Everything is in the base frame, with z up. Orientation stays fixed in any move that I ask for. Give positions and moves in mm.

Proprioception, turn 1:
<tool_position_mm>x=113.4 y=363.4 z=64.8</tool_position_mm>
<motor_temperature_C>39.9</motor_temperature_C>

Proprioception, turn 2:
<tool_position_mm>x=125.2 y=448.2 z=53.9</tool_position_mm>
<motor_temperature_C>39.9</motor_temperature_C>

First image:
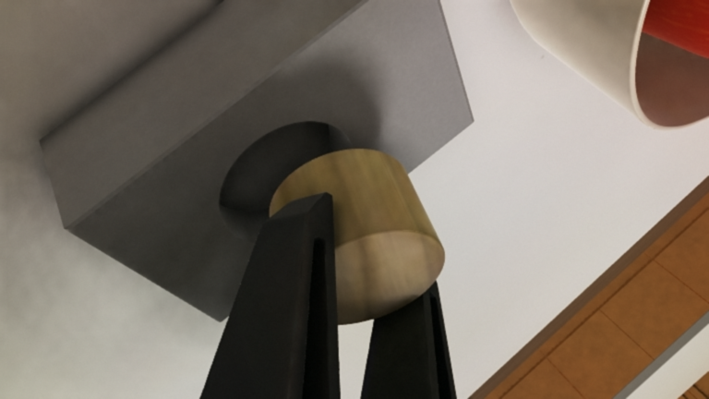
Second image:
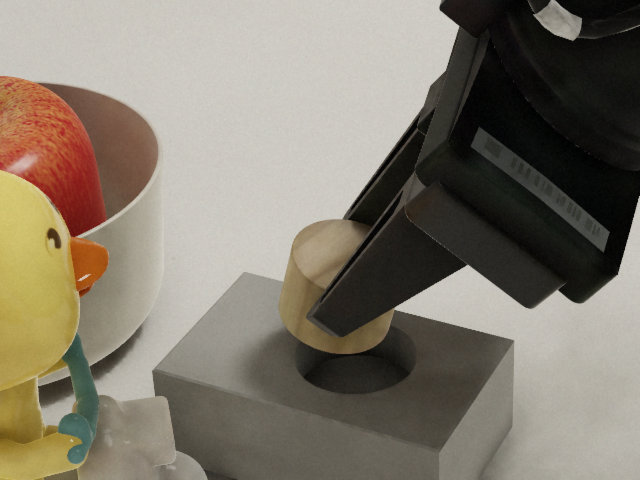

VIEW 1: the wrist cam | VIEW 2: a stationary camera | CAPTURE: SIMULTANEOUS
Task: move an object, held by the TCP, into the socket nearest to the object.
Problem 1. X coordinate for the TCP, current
125.2

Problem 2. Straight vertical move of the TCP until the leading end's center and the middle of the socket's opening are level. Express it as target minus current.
x=0.0 y=0.0 z=-11.9

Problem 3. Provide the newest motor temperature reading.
39.9 C

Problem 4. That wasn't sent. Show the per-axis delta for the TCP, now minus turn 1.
x=11.8 y=84.8 z=-10.9
